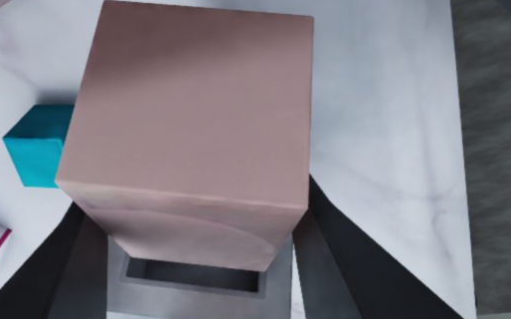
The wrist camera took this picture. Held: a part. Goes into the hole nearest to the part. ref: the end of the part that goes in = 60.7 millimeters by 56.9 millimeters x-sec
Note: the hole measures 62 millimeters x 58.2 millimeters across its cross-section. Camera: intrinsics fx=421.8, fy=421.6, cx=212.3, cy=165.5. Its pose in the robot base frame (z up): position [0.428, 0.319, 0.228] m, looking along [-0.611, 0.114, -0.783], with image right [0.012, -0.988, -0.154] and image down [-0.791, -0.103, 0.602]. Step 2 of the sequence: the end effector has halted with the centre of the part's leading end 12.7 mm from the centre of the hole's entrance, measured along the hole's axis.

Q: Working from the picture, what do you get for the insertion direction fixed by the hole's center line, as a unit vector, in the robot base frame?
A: [-0.93, 0.00, -0.36]

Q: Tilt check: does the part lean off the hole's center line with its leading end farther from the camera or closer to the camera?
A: farther

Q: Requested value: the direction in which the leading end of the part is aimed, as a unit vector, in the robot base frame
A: [-0.87, 0.06, -0.50]

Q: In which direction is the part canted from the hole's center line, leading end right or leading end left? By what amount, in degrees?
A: left, 0.5°

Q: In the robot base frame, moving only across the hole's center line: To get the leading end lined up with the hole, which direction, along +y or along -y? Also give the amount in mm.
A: +y, 2 mm

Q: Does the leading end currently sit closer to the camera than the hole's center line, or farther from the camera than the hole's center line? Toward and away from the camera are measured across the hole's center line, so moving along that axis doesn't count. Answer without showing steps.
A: farther

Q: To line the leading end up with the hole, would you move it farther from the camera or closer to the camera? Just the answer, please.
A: closer

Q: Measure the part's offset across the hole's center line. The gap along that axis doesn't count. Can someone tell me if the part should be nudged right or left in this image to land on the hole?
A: It should be nudged left.

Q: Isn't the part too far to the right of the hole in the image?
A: Yes

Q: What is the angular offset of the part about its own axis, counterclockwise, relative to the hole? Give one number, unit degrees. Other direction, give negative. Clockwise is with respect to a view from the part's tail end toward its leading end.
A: 0.9
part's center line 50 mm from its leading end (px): (201, 163)
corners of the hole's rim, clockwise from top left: (151, 169), (267, 180), (259, 292), (125, 276)
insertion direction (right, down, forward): [0.04, 0.52, 0.85]
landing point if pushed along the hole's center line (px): (206, 215)
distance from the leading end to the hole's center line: 6 mm
